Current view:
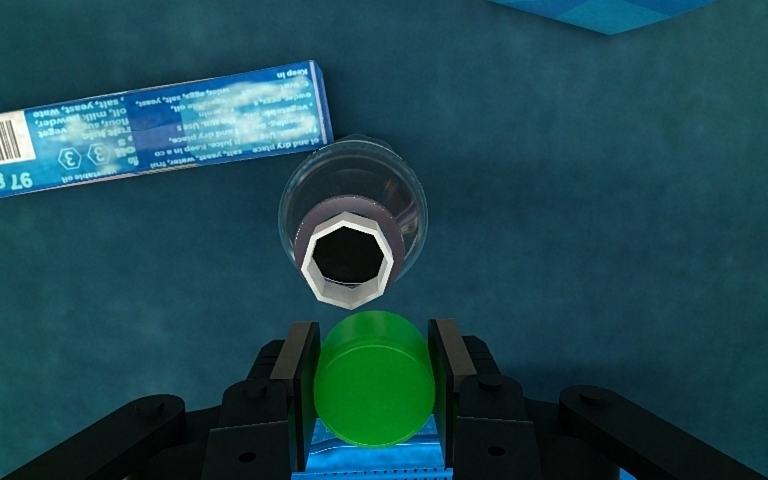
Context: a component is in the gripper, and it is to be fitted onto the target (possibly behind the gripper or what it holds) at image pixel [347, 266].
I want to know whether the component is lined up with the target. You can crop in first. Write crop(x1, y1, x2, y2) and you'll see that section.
crop(180, 30, 630, 480)
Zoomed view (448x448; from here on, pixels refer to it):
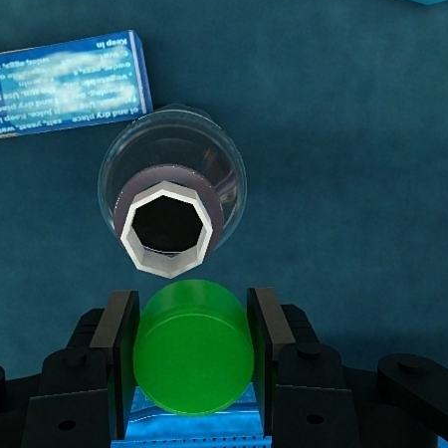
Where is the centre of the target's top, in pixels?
[166, 234]
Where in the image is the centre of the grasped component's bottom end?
[194, 330]
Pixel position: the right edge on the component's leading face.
[248, 332]
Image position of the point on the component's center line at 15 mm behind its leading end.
[193, 357]
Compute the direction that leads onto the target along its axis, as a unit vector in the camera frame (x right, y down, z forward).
[-0.03, -0.20, 0.98]
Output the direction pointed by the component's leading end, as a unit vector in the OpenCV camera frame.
[-0.01, -0.24, 0.97]
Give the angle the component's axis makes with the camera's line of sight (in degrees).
26°
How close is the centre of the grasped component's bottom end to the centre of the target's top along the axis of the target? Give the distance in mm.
Unclear when looking along the axis: roughly 0 to 9 mm. A side view would help.
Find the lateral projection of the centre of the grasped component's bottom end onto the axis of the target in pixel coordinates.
[166, 237]
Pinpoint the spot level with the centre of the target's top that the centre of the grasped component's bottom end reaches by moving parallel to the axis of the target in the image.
[193, 326]
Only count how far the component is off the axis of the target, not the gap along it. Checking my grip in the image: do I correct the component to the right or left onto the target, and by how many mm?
Left, 8.3 mm
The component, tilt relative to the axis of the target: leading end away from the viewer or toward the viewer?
Toward
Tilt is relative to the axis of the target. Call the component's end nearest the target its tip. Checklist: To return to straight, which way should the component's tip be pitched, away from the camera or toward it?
The tip should be pitched 2° away from the camera.
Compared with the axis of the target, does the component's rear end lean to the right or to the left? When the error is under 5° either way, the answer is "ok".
ok
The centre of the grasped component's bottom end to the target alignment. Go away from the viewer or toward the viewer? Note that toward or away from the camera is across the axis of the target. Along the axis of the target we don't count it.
Toward
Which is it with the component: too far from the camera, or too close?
Too far from the camera, 26.6 mm.
